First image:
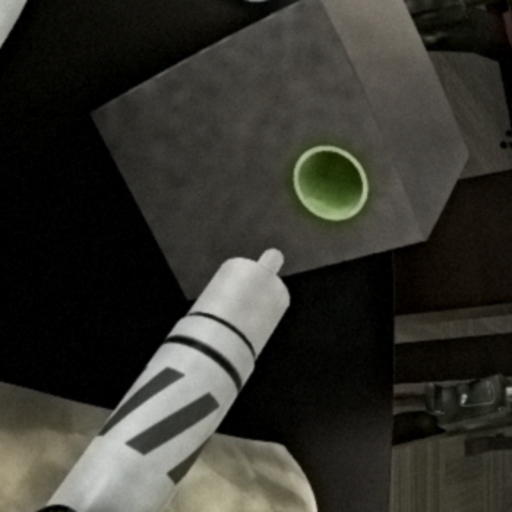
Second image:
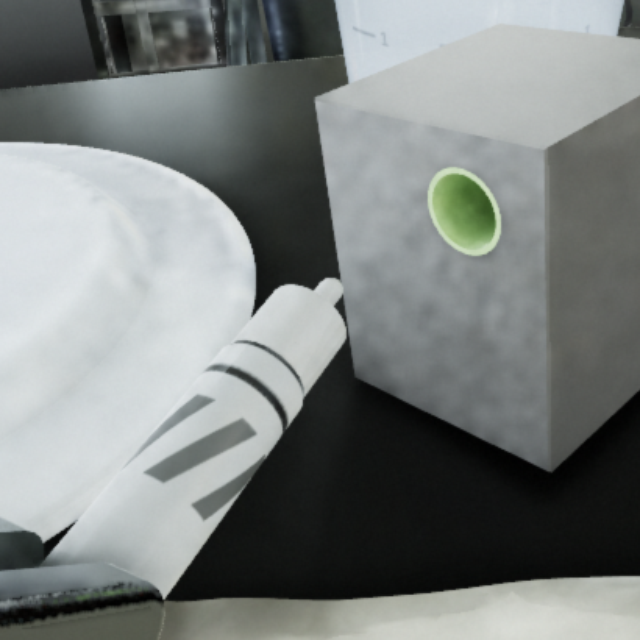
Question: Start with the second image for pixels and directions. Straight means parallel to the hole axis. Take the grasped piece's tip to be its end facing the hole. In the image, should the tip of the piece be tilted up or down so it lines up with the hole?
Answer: down
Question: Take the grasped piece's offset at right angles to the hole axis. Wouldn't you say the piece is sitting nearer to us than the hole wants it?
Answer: Yes
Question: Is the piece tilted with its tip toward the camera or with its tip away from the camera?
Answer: It's tilted 5.6° with its tip away from the camera.
